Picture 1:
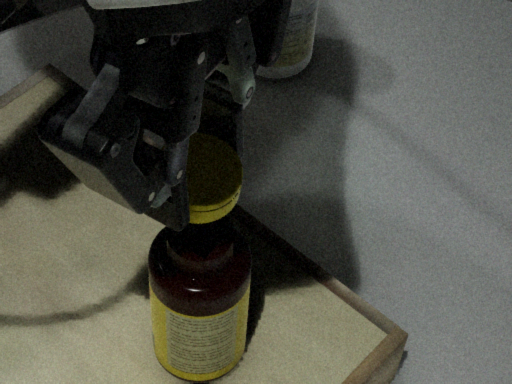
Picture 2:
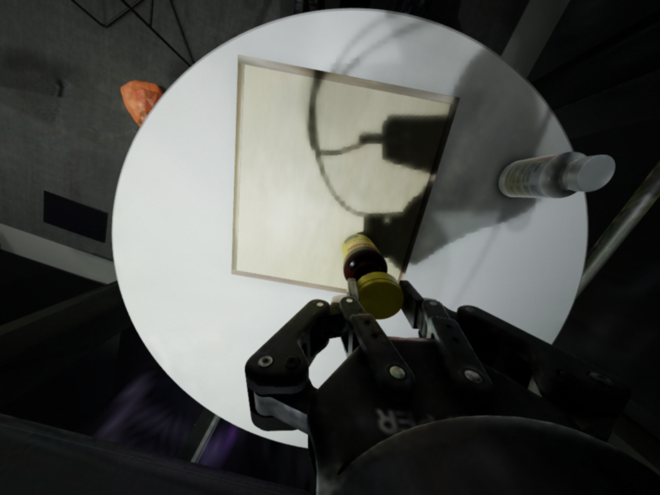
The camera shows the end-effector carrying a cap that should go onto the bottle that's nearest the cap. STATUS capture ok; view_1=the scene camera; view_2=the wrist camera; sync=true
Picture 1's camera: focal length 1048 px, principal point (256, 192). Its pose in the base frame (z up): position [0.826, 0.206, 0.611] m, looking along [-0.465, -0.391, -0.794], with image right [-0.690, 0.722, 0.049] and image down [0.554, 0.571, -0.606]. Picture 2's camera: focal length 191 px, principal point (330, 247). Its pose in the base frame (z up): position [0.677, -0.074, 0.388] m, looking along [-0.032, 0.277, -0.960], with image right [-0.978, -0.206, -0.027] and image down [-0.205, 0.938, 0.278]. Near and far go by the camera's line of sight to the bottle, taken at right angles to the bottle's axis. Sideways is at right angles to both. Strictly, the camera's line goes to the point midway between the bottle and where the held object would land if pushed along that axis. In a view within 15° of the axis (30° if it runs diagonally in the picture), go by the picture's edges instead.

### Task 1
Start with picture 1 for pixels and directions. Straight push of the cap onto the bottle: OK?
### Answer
No. Swing the cap's rear end 6° left and 6° away from the camera, pivoting on its leading end. Shift the cap 2.3 mm right and 3.1 mm towards the camera. Then push it straight on.
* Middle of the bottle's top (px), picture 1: (200, 233)
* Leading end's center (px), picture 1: (195, 185)
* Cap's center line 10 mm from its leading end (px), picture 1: (198, 173)
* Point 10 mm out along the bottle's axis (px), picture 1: (200, 221)
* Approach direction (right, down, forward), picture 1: [-0.05, 0.61, 0.79]
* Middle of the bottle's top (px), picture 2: (368, 278)
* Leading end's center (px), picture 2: (376, 291)
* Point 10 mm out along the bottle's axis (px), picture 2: (370, 282)
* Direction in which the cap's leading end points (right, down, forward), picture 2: [0.05, -0.41, 0.91]
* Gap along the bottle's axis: 33.2 mm
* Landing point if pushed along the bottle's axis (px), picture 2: (369, 275)
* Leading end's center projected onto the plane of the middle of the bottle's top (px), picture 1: (195, 228)
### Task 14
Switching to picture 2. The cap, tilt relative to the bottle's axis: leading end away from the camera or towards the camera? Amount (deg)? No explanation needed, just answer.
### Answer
Towards, 7°
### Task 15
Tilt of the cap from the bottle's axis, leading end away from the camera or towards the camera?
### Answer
Towards
